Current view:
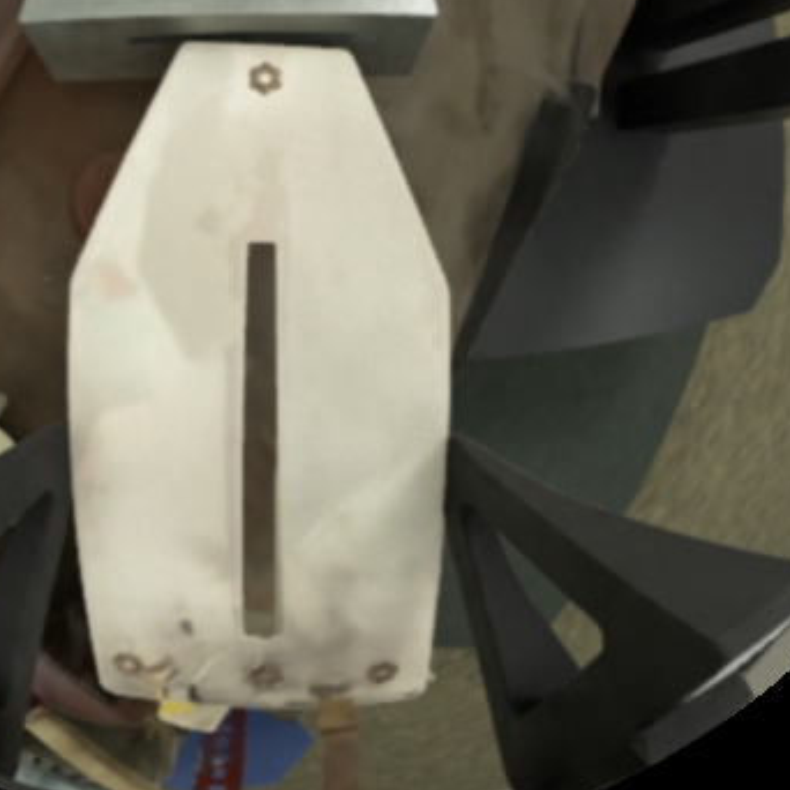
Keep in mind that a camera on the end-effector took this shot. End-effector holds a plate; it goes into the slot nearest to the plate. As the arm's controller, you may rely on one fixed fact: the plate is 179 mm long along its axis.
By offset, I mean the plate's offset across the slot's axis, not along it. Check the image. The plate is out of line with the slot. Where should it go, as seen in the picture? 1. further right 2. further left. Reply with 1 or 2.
2
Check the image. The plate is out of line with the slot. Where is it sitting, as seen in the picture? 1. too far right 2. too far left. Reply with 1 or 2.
1
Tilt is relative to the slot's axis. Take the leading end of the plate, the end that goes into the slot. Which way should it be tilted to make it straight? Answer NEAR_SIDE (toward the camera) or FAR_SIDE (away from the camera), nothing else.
FAR_SIDE
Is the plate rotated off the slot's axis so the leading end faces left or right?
right
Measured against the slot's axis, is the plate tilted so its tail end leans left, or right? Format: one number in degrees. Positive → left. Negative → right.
+2
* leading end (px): [262, 43]
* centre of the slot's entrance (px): [253, 36]
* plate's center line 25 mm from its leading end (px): [259, 146]
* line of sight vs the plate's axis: 61°
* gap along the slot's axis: 1.8 mm
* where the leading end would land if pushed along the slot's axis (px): [262, 37]
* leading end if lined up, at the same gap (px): [253, 42]
